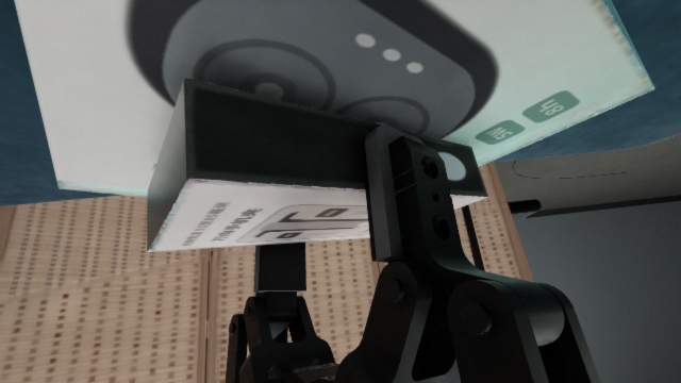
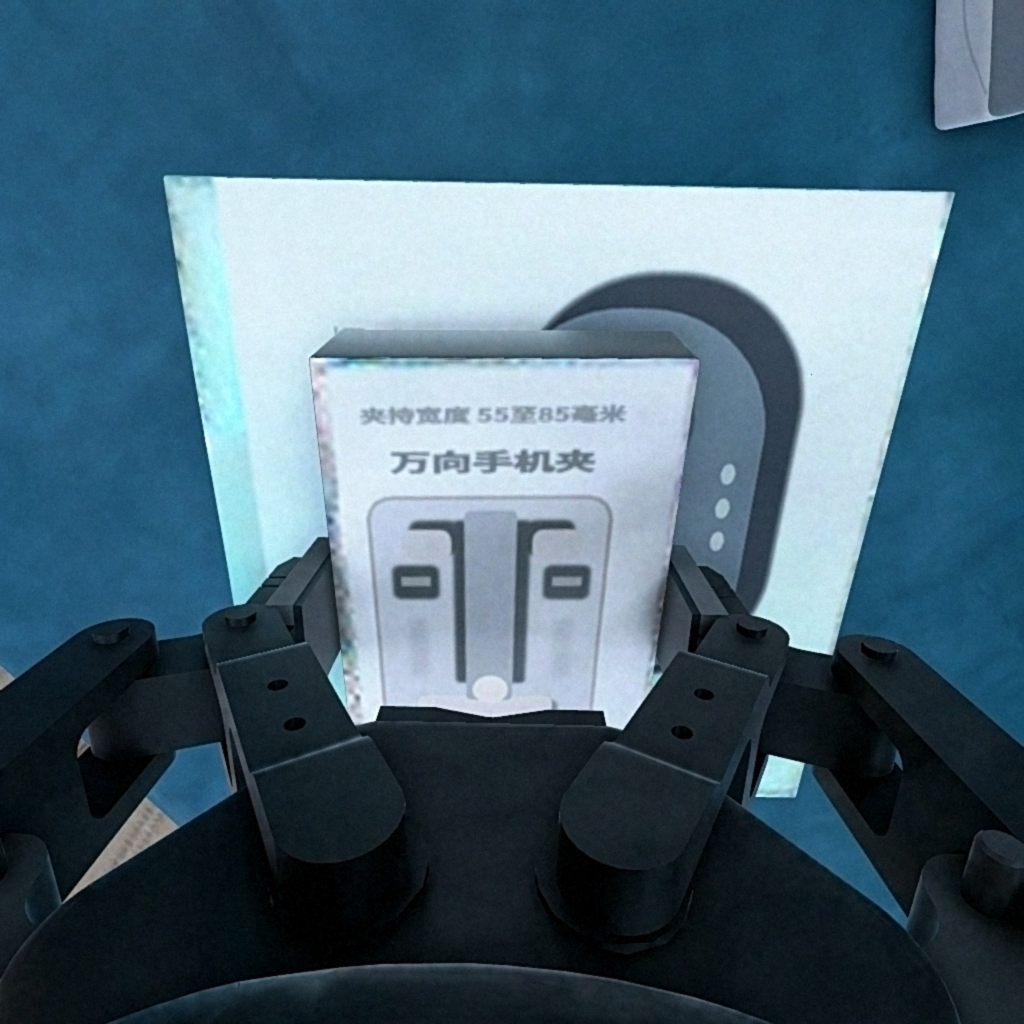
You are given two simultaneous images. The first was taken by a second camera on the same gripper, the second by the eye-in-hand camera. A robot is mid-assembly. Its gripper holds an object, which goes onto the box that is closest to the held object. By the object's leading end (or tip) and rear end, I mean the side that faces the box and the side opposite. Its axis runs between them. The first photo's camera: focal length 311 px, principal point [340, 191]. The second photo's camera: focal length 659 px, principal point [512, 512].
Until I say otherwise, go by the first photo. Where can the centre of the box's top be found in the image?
[330, 143]

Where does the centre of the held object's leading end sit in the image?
[319, 167]

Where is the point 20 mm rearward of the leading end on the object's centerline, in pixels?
[327, 216]

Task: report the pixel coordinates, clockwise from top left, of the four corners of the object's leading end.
[185, 75], [473, 146], [365, 199], [144, 192]

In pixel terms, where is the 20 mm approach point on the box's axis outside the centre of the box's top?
[335, 192]

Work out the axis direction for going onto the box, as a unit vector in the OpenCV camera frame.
[-0.11, -0.93, 0.34]

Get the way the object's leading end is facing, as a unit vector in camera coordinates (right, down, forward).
[-0.18, -0.94, 0.29]

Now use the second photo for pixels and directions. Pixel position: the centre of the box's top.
[541, 545]

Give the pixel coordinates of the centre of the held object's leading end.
[499, 559]

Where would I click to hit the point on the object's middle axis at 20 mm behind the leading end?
[497, 607]

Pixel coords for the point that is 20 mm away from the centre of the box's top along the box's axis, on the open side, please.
[544, 584]

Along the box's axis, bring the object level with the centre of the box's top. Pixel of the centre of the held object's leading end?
[500, 549]

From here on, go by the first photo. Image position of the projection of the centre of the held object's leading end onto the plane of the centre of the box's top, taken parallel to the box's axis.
[318, 155]

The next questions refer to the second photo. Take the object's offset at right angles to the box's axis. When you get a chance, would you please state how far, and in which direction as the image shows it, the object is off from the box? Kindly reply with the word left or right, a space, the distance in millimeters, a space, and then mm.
left 10.4 mm

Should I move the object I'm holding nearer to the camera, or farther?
I should move it nearer.

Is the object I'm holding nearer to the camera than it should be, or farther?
It's farther than it should be.

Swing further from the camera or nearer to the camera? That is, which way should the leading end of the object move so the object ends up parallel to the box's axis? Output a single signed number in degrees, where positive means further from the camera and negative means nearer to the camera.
5

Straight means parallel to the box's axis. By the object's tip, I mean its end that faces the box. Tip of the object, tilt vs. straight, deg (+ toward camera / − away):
5°

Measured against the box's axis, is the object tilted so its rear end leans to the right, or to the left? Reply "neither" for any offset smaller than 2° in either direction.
neither

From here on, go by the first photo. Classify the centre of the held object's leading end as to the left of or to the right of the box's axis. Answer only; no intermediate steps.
Left

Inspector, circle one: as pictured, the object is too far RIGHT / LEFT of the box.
Left
